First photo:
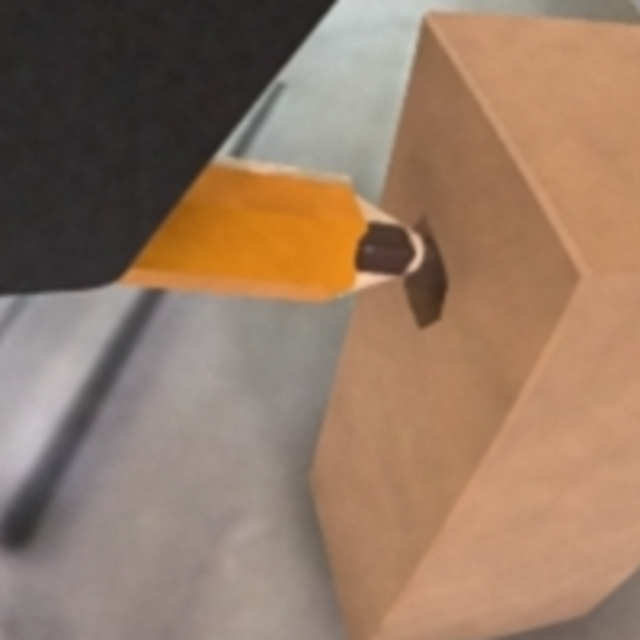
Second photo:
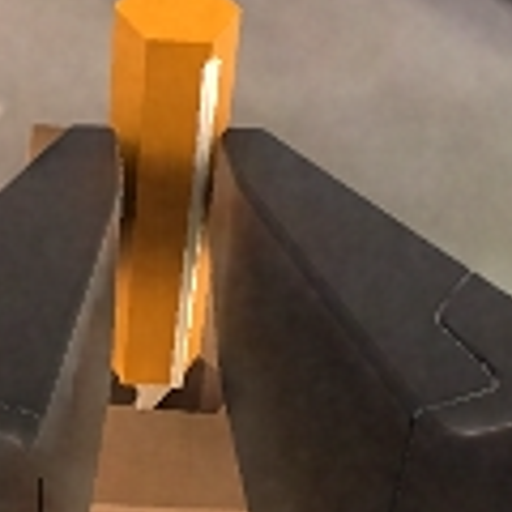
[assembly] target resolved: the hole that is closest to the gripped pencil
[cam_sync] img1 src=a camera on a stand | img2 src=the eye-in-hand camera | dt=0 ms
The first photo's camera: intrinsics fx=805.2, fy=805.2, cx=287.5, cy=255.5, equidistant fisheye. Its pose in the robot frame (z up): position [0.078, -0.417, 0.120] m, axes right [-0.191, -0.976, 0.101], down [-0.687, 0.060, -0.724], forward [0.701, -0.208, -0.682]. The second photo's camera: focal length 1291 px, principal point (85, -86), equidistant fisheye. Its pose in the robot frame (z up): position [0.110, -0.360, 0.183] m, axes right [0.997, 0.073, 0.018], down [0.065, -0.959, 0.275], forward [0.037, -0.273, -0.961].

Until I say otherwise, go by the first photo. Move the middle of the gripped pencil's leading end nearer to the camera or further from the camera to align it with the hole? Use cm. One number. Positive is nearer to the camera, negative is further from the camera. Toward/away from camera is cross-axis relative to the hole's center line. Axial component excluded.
-0.90
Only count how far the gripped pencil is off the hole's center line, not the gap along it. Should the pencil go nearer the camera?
No
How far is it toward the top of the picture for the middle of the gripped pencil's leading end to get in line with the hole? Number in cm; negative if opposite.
-0.17
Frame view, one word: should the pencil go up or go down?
down
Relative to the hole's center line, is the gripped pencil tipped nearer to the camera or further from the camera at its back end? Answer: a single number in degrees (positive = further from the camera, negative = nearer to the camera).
-13
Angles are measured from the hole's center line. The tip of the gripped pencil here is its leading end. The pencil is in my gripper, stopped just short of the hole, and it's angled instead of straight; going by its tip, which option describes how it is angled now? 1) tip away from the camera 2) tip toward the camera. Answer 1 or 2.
1
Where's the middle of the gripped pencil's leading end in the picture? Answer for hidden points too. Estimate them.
(436, 255)
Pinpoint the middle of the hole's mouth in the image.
(423, 274)
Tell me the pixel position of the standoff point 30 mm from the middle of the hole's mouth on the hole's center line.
(111, 295)
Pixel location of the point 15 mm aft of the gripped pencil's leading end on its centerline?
(279, 236)
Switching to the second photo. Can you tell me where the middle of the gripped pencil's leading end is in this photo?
(143, 410)
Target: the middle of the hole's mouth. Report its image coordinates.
(183, 386)
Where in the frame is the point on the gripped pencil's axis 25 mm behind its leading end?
(157, 248)
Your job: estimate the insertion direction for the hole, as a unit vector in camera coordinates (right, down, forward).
[-0.07, 0.96, 0.27]
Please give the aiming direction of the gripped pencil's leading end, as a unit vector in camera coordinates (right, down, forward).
[-0.02, 0.85, 0.52]
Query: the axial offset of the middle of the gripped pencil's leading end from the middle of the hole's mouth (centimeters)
0.21
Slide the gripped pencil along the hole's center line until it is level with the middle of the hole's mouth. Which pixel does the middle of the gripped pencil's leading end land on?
(141, 426)
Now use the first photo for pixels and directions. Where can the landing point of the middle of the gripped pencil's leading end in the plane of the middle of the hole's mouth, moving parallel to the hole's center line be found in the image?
(459, 254)
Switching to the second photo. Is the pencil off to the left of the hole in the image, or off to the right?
It's off to the left.
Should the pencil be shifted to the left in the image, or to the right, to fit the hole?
It should be shifted to the right.
